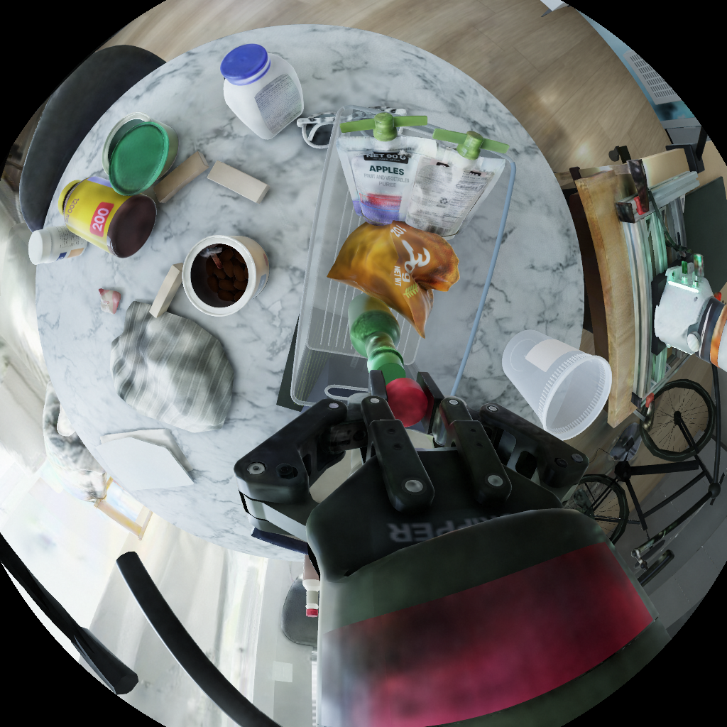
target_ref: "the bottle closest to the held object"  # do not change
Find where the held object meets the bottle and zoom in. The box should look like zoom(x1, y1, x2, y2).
zoom(350, 340, 450, 440)
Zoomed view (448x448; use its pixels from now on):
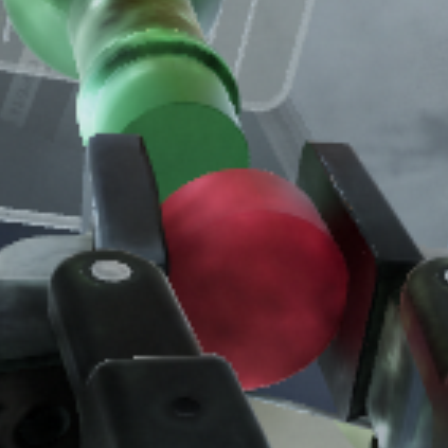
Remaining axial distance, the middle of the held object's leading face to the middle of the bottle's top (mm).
27.4 mm
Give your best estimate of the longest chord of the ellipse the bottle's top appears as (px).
146
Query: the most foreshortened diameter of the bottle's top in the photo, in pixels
127
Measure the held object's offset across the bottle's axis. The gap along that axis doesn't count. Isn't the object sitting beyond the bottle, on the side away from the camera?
No
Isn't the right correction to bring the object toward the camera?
No
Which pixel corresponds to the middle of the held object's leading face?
x=231, y=255
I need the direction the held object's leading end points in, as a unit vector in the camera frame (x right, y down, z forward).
[-0.07, -0.34, 0.94]
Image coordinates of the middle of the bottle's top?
x=178, y=168
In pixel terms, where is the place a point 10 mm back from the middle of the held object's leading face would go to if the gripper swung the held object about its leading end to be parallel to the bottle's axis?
x=247, y=298
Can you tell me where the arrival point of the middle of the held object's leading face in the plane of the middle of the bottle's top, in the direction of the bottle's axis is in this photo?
x=196, y=156
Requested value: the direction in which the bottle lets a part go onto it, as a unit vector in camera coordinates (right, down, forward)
[-0.07, -0.41, 0.91]
